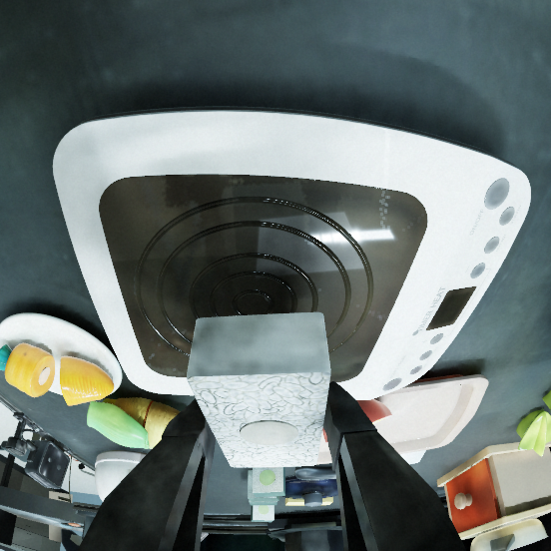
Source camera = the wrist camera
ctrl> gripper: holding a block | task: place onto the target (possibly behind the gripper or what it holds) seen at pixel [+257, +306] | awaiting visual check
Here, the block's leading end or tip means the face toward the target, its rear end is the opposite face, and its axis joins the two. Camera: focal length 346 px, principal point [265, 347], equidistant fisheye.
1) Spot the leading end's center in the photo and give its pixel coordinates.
[267, 381]
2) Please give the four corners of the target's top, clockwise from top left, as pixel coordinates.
[36, 131], [495, 157], [371, 401], [132, 393]
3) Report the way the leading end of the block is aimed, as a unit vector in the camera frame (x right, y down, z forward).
[0.01, -0.79, 0.62]
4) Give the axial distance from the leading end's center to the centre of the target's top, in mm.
31.6 mm
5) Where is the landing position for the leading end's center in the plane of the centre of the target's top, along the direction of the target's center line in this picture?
[267, 317]
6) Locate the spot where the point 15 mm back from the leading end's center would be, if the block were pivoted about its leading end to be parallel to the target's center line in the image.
[267, 419]
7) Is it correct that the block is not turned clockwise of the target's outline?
Yes
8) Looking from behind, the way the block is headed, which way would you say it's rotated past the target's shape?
Counterclockwise.
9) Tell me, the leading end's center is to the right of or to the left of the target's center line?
right
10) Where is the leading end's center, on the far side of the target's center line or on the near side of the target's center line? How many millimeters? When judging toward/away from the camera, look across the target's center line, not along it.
far side, 6.4 mm
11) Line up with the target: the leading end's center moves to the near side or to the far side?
near side
